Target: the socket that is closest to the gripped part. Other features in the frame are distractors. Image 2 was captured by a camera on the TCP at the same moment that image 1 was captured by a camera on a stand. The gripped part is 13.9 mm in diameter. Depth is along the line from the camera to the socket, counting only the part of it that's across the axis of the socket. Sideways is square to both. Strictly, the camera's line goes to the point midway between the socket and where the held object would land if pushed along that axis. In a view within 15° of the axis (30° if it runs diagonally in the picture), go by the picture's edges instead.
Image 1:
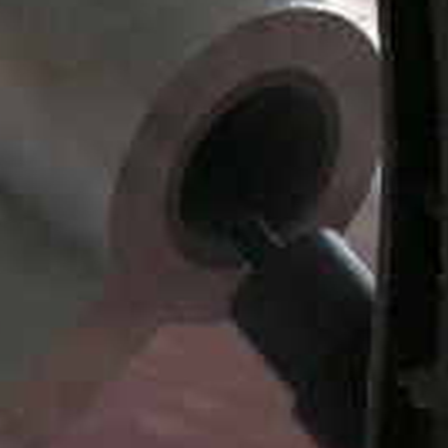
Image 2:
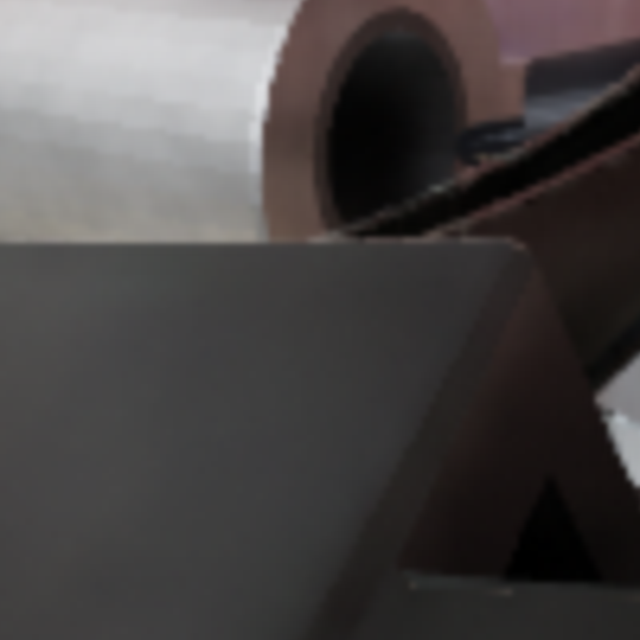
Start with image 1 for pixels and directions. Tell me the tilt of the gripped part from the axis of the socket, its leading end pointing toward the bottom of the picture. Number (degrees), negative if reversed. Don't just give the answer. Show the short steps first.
Leading end at (233, 218)
10 mm back along its center line: (302, 300)
If it were straight, that would be at (308, 274)
The difference has a component of 24.5 px toward the bottom of the picture
At about 12.18 px/mm, that's 24.5 / 12.18 = 2.0 mm
Its tail end leans asin(2.0 / 10) = 12° that way, so its leading end points toward the top of the picture
Answer: -12
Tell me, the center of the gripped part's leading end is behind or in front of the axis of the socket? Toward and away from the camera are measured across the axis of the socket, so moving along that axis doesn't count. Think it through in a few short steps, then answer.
Image 1: leading end at (233, 218), socket at (255, 170)
Image 2: leading end at (456, 150), socket at (395, 143)
Let g be the gap along the axis, d the offset away from image 1's camera, and s the offset downward in image 1
s ≈ 4.4 mm
In image 1 it looks 0.9 mm out along the axis: 0.76 g + 0.65 d - 0.01 s = 0.9
In image 2 it looks 0.0 mm across the axis (down is positive): -0.97 d - 0.25 s = 0.0
Solving: g = 2.2 mm, d = -1.1 mm
Answer: in front
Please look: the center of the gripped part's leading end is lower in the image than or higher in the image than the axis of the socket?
lower
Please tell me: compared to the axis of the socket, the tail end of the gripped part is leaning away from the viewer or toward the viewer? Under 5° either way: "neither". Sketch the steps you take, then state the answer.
If it were straight, the gripped part would be seen about 50° from end-on
It's seen about 62° from end-on
Its tail end leans 62 - 50 = 12° away from the viewer, so its leading end points toward the viewer
Answer: away
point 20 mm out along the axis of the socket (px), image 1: (409, 282)
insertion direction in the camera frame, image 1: [-0.65, -0.46, 0.61]
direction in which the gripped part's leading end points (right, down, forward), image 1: [-0.60, -0.68, 0.43]
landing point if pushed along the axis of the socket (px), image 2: (430, 147)
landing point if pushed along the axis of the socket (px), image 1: (217, 206)
